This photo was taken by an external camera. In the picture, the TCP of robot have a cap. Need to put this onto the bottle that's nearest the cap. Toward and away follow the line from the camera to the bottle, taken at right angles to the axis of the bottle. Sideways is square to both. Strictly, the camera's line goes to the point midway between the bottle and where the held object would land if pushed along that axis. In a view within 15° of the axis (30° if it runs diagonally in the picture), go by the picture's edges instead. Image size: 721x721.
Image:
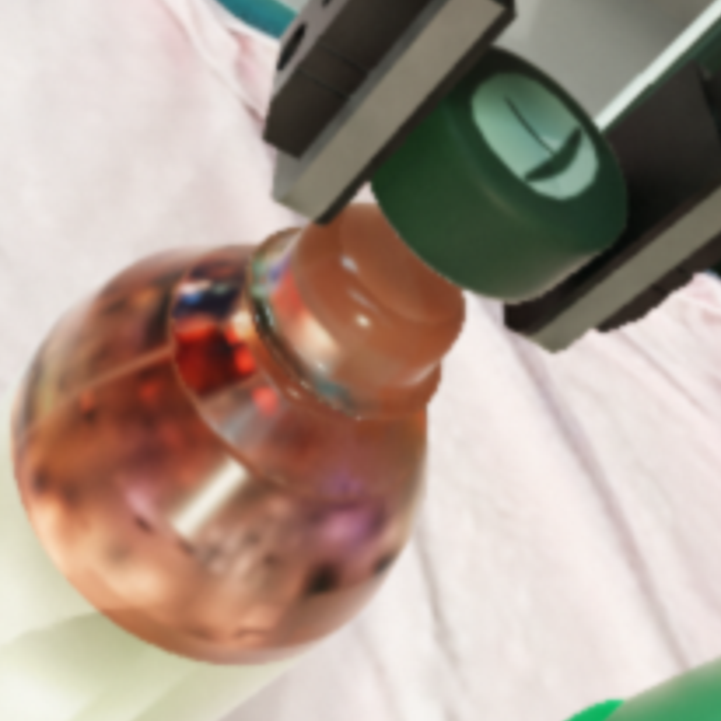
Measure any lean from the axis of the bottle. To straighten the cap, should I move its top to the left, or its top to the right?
Top to the left
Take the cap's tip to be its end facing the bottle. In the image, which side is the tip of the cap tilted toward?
Left
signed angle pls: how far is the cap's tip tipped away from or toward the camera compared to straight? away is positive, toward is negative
+5°
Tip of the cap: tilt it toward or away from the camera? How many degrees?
Toward, 5°
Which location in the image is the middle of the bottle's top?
(406, 258)
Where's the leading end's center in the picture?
(454, 202)
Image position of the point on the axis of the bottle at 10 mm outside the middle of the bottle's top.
(451, 211)
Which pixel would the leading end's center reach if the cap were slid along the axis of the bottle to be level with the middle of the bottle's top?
(403, 256)
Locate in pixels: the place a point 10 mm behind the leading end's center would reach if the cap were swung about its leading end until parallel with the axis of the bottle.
(504, 151)
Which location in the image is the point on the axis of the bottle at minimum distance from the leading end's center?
(458, 205)
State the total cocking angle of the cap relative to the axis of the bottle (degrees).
7
